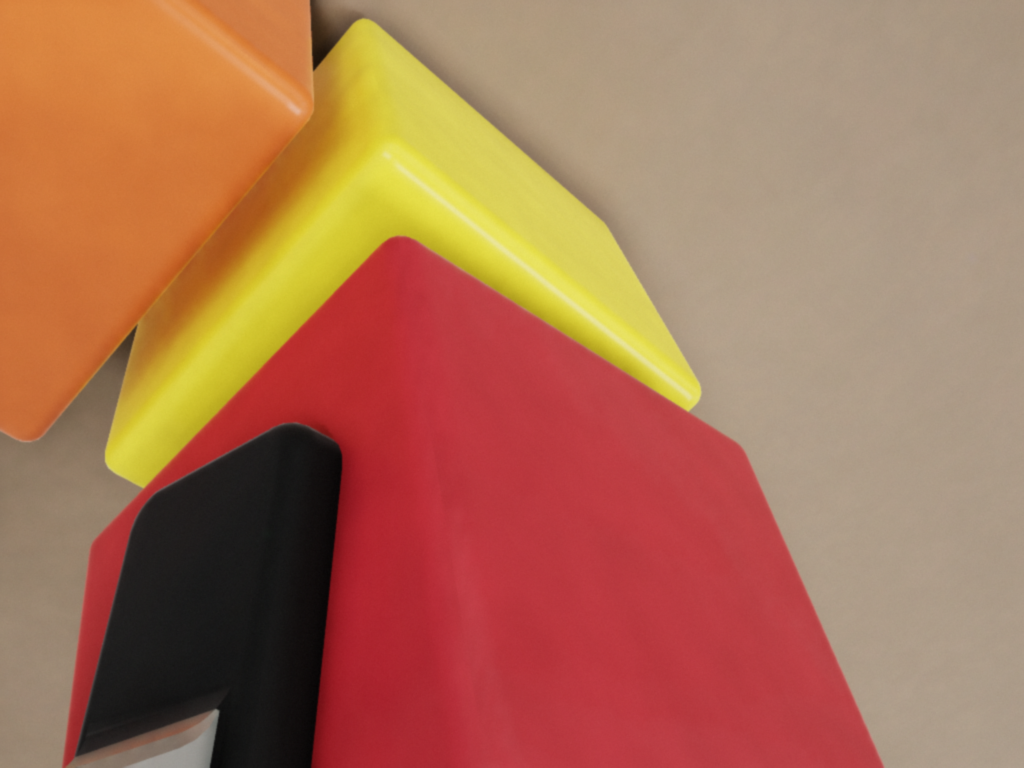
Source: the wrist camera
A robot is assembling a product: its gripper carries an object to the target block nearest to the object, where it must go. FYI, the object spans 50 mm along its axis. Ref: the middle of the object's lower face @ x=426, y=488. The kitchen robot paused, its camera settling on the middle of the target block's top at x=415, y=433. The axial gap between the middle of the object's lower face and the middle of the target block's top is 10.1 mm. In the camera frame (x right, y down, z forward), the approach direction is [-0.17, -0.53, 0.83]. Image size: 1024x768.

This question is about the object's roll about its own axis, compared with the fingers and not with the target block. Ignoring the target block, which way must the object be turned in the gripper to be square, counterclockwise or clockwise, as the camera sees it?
It must be turned clockwise in the gripper.
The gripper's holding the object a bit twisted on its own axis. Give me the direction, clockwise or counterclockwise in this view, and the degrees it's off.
Counterclockwise, 5°
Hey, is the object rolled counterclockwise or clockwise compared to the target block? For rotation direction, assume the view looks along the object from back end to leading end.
Counterclockwise
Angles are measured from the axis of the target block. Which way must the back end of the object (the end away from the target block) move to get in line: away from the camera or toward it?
Toward it
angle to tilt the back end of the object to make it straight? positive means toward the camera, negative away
+12°
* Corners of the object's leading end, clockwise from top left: x=395, y=217, x=745, y=440, x=447, y=659, x=85, y=538
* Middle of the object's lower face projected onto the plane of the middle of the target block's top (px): x=417, y=433
